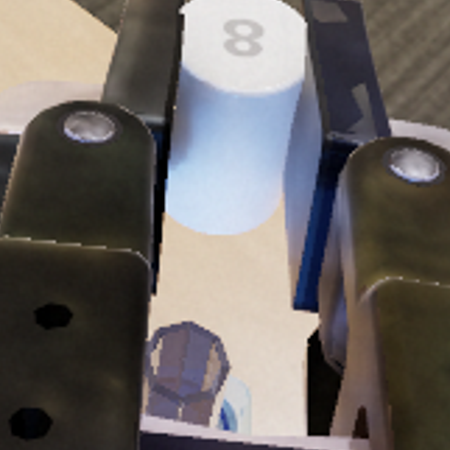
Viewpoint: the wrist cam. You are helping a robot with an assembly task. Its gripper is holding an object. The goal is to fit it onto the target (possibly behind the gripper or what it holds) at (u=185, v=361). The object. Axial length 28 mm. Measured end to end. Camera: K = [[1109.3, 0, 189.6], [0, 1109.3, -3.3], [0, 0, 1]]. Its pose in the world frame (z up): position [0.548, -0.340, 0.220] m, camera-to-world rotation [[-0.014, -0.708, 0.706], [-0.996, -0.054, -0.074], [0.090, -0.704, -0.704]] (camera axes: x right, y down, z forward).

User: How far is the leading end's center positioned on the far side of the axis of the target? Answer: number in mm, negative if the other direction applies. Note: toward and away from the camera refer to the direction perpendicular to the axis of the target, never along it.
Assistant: 9.3

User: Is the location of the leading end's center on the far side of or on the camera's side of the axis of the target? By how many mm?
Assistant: 9.3 mm to the far side

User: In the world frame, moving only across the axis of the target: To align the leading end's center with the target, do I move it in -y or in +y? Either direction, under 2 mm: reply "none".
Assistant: none

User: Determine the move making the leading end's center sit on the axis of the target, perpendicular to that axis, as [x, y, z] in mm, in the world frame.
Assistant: [-9.2, 1.4, 0.0]

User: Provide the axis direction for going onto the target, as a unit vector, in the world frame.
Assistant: [0.00, 0.00, -1.00]

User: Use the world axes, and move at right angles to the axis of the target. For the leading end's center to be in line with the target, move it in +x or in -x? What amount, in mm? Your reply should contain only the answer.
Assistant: 9.2 mm -x

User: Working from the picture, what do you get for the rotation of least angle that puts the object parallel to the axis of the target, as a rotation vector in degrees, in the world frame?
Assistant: [0, -1, 0]

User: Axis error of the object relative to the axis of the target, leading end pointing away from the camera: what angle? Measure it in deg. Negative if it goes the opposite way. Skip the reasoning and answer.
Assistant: -0.6

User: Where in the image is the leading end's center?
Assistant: (217, 179)

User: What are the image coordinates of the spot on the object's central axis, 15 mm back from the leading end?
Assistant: (230, 106)

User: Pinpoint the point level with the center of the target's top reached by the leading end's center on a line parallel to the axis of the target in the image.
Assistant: (193, 306)
